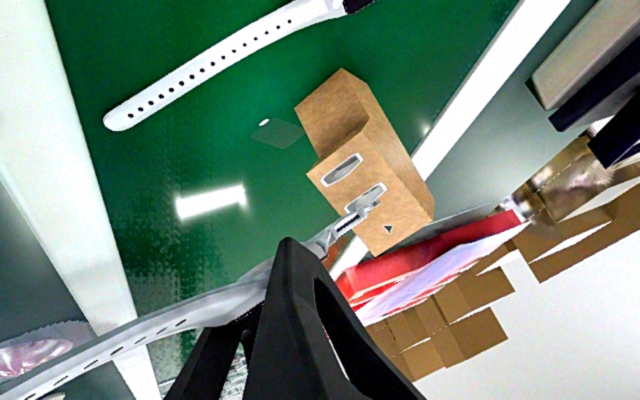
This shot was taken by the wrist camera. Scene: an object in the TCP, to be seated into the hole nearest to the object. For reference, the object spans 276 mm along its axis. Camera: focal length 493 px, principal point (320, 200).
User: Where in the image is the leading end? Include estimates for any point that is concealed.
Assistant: (365, 211)
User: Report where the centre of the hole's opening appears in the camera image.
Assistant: (365, 199)
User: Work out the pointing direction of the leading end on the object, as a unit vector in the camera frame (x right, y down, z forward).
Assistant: [0.32, -0.12, 0.94]
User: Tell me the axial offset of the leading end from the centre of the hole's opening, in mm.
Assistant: 9.9
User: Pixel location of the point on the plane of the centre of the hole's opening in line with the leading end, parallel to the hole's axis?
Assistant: (368, 204)
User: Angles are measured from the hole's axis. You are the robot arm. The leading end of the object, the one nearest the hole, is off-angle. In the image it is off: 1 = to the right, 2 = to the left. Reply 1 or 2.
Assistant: 1
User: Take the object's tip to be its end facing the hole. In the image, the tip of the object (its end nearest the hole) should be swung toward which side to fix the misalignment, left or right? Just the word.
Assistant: left
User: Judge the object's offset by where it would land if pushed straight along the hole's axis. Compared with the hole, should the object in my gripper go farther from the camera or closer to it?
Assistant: It should go closer to the camera.
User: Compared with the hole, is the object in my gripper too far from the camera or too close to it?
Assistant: It's too far from the camera.
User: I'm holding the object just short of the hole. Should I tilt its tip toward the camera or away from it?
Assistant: Toward the camera.
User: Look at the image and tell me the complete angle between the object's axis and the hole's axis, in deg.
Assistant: 15
